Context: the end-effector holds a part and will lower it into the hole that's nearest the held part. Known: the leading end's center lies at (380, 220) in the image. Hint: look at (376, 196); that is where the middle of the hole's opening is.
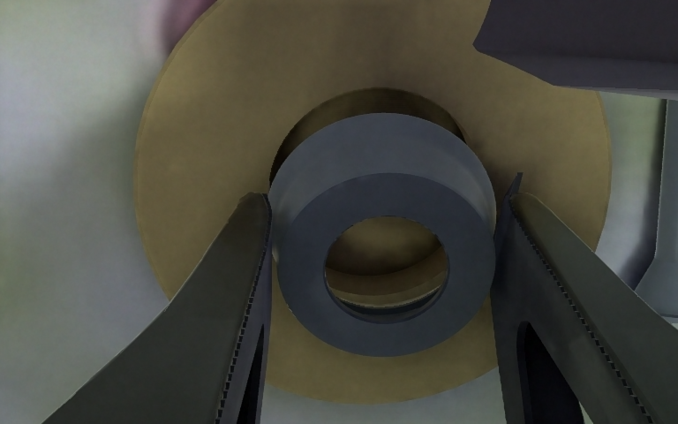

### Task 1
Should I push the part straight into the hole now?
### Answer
No. Tilt the part's tail end 6° to the right and 8° nearer to the camera, pivoting on its leading end. Shift the part 1 mm to the right. Then guide it straight in.
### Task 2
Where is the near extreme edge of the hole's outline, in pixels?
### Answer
(340, 94)
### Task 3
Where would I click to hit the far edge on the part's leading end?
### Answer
(413, 309)
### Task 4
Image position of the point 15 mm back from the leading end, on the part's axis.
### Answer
(386, 270)
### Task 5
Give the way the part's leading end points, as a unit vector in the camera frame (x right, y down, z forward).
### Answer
[-0.01, -0.46, 0.89]
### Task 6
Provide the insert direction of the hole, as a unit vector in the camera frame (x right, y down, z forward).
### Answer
[-0.06, -0.31, 0.95]
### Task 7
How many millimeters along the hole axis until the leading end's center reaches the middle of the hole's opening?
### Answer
12 mm
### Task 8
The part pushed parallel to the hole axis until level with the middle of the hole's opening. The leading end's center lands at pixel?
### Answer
(373, 199)
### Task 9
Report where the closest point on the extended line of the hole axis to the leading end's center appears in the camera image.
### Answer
(384, 217)
